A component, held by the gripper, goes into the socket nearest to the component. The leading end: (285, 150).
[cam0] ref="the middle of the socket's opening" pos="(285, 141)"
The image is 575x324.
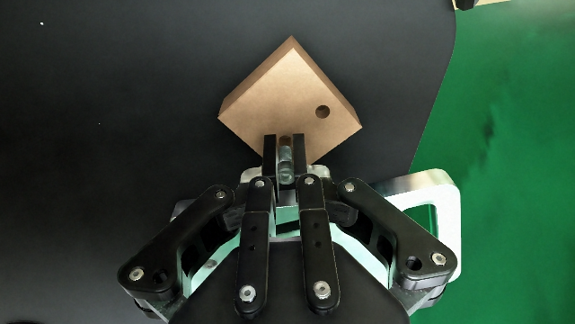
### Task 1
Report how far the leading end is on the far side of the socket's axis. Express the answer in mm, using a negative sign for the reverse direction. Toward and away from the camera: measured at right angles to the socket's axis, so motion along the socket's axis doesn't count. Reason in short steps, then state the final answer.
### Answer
Leading end at (285, 150), socket at (285, 141)
Gap along the axis ≈ 2.6 mm
Pushed straight in, it lands at (285, 148)
Its miss has a component of 6.7 px away from the camera
Scale that way ≈ 1.36 px/mm
Offset = 6.7 / 1.36 = 4.9 mm
Answer: 4.9

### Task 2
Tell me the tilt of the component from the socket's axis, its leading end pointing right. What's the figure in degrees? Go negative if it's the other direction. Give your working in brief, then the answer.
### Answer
Leading end at (285, 150)
20 mm back along its center line: (285, 171)
If it were straight, that would be at (285, 168)
The difference has a component of 0.0 px right
At about 1.73 px/mm, that's 0.0 / 1.73 = 0.0 mm
Its back end leans asin(0.0 / 20) = 0° that way
Answer: 0

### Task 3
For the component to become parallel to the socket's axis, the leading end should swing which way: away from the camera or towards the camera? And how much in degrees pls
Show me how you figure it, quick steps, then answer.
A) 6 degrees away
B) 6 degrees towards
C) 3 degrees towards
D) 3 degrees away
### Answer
Leading end at (285, 150)
20 mm back along its center line: (285, 171)
If it were straight, that would be at (285, 168)
The difference has a component of 3.1 px away from the camera
At about 1.4 px/mm, that's 3.1 / 1.4 = 2.2 mm
Its back end leans asin(2.2 / 20) = 6° that way, so its leading end points towards the camera
Answer: A
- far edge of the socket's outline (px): (285, 147)
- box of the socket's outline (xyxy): [278, 135, 292, 147]
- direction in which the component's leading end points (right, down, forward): [-0.02, -0.65, 0.76]
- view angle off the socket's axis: 31 degrees
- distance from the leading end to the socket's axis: 4.9 mm
